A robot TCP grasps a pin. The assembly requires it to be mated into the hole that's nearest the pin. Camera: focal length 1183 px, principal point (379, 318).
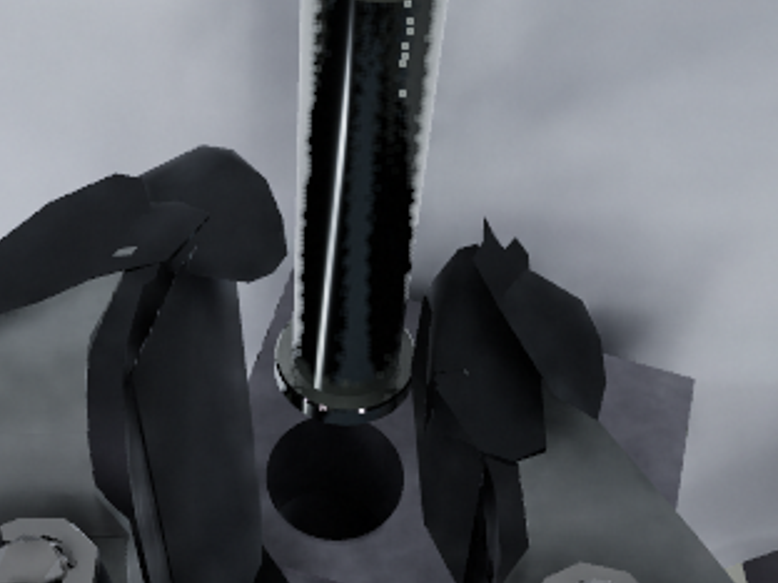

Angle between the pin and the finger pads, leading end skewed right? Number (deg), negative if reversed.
-4
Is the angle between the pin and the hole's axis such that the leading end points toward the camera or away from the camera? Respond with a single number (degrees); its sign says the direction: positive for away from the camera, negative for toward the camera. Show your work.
Leading end at (345, 369)
30 mm back along its center line: (360, 175)
If it were straight, that would be at (366, 203)
The difference has a component of 28.8 px away from the camera
At about 8.4 px/mm, that's 28.8 / 8.4 = 3.4 mm
Its tail end leans asin(3.4 / 30) = 7° that way, so its leading end points toward the camera
Final answer: -7
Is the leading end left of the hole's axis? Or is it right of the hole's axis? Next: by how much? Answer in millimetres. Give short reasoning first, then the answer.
Leading end at (345, 369), hole at (335, 475)
Gap along the axis ≈ 27.4 mm
Pushed straight in, it lands at (331, 474)
Its miss has a component of 3.8 px left
Scale that way ≈ 7.58 px/mm
Offset = 3.8 / 7.58 = 0.5 mm
Final answer: Left, 0.5 mm
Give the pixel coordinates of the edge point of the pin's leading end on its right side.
(414, 377)
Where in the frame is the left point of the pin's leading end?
(275, 361)
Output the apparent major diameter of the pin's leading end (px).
140 px
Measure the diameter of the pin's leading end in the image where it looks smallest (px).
111 px
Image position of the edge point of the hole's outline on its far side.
(343, 415)
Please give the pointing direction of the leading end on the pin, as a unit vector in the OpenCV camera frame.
[-0.07, 0.64, 0.77]
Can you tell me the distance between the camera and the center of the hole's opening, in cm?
15.8 cm
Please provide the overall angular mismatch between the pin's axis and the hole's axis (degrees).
7°
